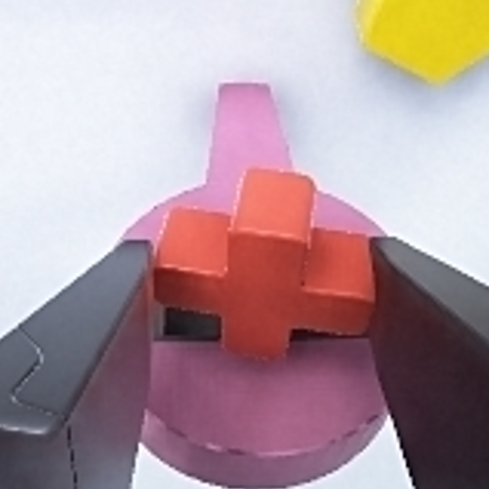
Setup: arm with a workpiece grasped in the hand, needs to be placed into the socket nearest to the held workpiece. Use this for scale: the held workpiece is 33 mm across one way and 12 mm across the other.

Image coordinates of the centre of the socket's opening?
(261, 299)

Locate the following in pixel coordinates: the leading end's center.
(257, 327)

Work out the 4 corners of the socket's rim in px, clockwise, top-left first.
(162, 265), (353, 263), (364, 332), (160, 335)

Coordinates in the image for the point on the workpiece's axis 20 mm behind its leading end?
(267, 257)

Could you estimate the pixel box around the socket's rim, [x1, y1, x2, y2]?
[160, 263, 364, 335]

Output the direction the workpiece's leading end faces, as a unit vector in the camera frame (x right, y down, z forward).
[-0.01, 0.71, 0.70]

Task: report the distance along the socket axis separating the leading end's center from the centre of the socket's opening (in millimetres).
4

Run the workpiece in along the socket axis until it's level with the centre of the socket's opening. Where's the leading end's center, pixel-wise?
(255, 340)

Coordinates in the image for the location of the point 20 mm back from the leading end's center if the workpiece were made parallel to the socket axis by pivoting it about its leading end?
(266, 257)

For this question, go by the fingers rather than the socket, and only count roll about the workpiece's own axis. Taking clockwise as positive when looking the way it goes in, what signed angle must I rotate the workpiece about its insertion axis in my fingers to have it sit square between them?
-12°

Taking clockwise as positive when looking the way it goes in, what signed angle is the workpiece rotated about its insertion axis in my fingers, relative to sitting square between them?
12°

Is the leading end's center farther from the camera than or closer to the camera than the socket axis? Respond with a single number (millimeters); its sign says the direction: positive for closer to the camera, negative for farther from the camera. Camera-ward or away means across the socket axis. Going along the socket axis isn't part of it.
9

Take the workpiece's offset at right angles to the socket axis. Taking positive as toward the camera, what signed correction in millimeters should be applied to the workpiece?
-9 mm

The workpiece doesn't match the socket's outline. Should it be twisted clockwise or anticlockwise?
anticlockwise

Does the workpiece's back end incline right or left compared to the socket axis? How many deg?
0 degrees

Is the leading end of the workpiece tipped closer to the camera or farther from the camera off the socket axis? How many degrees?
0 degrees
